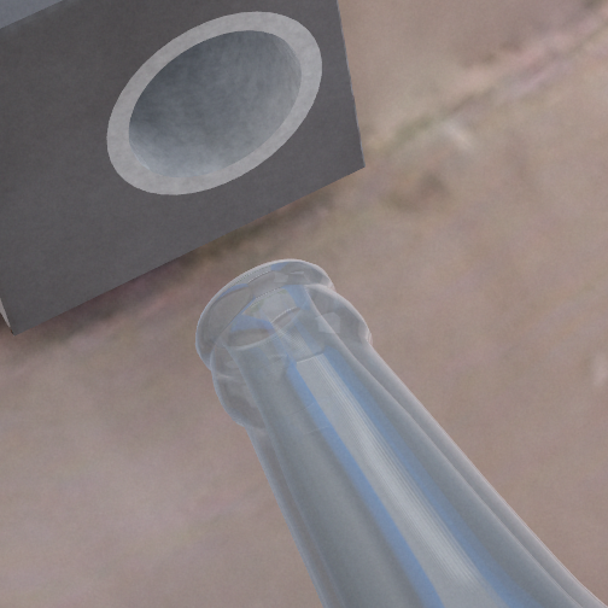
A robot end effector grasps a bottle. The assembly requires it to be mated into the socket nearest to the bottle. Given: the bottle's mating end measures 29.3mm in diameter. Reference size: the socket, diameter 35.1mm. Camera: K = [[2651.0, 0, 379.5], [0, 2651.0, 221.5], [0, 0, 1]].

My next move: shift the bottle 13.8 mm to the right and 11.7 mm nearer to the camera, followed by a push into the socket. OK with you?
No. Tilt the bottle's tail end 3° nearer to the camera, pivoting on its leading end. Then make that move, and slide it straight in.
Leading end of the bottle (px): [258, 306]
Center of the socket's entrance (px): [216, 105]
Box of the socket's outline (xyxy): [128, 30, 301, 177]
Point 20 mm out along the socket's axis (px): [264, 177]
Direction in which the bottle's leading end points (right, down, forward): [-0.47, -0.70, 0.54]
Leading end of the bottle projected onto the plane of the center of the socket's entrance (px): [175, 179]
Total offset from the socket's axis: 18.1 mm
